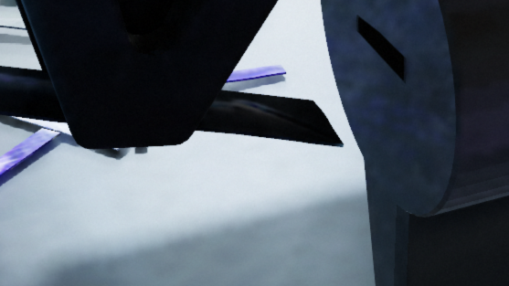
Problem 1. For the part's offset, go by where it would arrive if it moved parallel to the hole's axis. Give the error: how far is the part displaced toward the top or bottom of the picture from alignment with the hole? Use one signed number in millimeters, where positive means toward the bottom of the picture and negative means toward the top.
+9.3 mm
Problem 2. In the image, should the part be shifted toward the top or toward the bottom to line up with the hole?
Toward the top
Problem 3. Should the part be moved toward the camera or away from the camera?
toward the camera
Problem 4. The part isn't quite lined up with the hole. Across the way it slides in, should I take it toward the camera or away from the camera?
toward
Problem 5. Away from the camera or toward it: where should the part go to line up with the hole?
Toward it
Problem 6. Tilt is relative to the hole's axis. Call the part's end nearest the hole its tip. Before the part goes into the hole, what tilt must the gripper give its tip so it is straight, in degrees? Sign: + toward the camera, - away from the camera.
+9°
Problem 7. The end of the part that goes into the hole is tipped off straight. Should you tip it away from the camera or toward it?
toward
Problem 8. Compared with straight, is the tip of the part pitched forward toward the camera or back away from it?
The tip is pitched back away from the camera.
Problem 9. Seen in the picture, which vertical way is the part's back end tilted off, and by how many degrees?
Up, 17°
